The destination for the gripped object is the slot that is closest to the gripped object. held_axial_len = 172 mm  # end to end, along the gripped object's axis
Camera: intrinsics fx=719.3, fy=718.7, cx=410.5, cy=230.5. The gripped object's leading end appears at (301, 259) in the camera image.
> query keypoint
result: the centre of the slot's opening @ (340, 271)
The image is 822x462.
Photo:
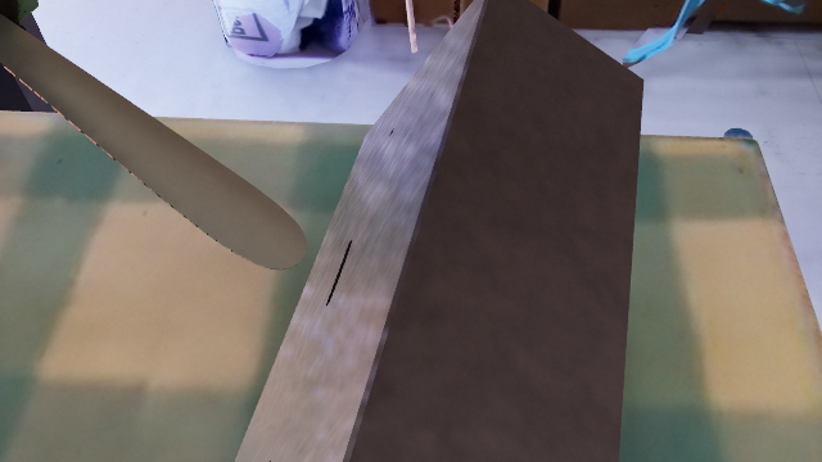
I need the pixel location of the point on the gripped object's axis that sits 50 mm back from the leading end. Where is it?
(92, 112)
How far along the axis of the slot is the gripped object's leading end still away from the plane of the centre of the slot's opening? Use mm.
7.7 mm
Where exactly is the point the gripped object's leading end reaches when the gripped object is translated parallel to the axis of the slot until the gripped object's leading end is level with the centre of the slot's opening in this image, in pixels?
(334, 276)
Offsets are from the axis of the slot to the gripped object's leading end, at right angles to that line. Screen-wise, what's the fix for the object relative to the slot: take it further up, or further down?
Take it further up on the screen.
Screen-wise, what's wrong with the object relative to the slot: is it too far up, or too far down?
It's too far down on the screen.
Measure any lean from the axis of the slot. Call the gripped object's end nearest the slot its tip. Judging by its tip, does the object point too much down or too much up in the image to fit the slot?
down
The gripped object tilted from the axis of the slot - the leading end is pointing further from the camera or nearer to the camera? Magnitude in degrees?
Nearer, 12°
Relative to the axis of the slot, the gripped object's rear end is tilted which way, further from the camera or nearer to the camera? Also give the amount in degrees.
Further, 12°
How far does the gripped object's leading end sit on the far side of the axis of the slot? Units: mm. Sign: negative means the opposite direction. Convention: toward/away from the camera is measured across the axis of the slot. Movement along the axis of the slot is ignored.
2.2
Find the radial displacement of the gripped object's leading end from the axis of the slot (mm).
2.6 mm
